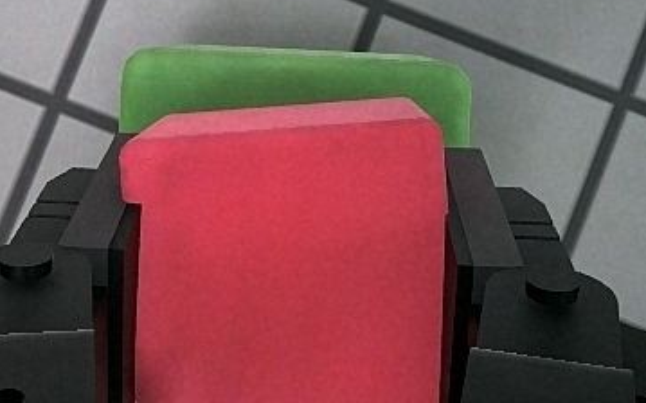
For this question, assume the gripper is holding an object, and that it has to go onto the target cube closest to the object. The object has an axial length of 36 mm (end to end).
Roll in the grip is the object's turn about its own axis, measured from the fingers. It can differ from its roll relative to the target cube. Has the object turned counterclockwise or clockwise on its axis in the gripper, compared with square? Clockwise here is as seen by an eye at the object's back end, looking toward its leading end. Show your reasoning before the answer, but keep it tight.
Across its leading end, its midline runs from (168,246) to (425,227)
Square in the fingers, that would run from (168,231) to (425,242)
So it's rolled about 7° counterclockwise
=> counterclockwise

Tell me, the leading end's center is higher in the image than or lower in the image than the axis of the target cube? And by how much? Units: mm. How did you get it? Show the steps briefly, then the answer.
Leading end at (296,236), target cube at (289,230)
Gap along the axis ≈ 2.9 mm
Pushed straight on, it lands at (296,233)
Its miss has a component of 2.5 px down in the image
Scale that way ≈ 7.26 px/mm
Offset = 2.5 / 7.26 = 0.3 mm
=> lower, 0.3 mm

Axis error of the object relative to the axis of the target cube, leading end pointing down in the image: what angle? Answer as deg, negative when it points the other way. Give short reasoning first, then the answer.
Leading end at (296,236)
30 mm back along its center line: (292,285)
If it were straight, that would be at (293,282)
The difference has a component of 3.2 px down in the image
At about 9.01 px/mm, that's 3.2 / 9.01 = 0.4 mm
Its back end leans asin(0.4 / 30) = 1° that way, so its leading end points up in the image
=> -1

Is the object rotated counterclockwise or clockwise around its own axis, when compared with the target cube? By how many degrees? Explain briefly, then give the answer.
Across its leading end, its midline runs from (168,246) to (425,227)
Matched to the target cube, that would run from (168,230) to (425,243)
So it's rolled about 7° counterclockwise
=> counterclockwise, 7°

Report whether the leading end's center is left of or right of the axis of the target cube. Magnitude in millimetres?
right, 1.1 mm
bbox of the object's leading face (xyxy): [159, 95, 435, 378]
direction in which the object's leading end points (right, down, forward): [0.00, 0.03, 1.00]
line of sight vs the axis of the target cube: 9°
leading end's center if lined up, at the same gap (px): (288,234)
